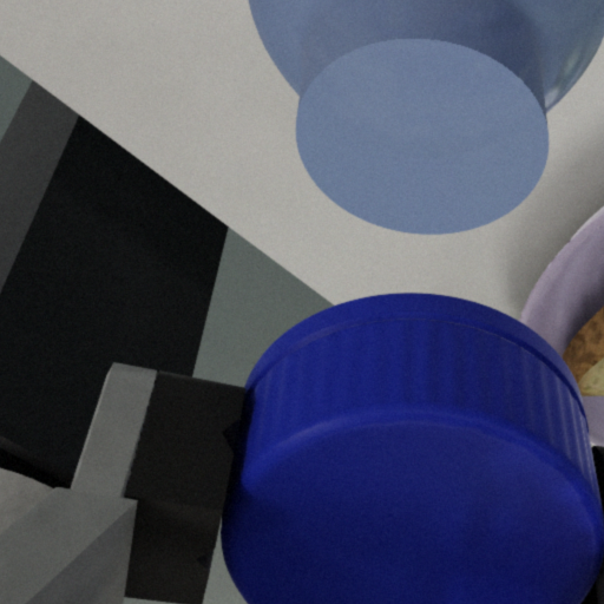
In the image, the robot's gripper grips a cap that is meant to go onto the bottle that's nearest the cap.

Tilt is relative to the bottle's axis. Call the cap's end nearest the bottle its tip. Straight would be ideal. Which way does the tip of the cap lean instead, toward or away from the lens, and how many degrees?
Away from the lens, 12°
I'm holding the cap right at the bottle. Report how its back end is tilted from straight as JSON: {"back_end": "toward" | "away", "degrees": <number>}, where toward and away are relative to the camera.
{"back_end": "toward", "degrees": 12}
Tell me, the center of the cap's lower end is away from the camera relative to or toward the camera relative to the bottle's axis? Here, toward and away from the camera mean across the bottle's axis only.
Away
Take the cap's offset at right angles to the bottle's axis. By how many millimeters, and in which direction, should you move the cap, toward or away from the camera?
13.6 mm toward the camera
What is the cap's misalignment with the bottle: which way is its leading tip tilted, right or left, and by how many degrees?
Left, 2 degrees
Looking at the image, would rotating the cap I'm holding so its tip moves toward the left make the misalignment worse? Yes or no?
Yes
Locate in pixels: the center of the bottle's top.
x=421, y=144
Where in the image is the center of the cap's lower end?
x=410, y=429
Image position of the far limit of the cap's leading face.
x=406, y=550
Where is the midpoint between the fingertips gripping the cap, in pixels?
x=409, y=438
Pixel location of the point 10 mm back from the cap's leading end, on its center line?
x=411, y=495
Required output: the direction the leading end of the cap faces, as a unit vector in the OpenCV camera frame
[0.01, -0.47, 0.88]
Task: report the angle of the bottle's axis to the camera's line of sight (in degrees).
41°
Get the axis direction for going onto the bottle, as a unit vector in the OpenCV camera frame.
[0.05, -0.64, 0.77]
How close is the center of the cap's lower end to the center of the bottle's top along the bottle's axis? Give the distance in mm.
35.4 mm
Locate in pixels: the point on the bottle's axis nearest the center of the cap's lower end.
x=410, y=356
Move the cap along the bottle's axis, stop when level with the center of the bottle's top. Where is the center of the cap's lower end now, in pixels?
x=420, y=216
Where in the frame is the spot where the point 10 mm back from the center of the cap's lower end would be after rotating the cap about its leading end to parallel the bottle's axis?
x=407, y=507
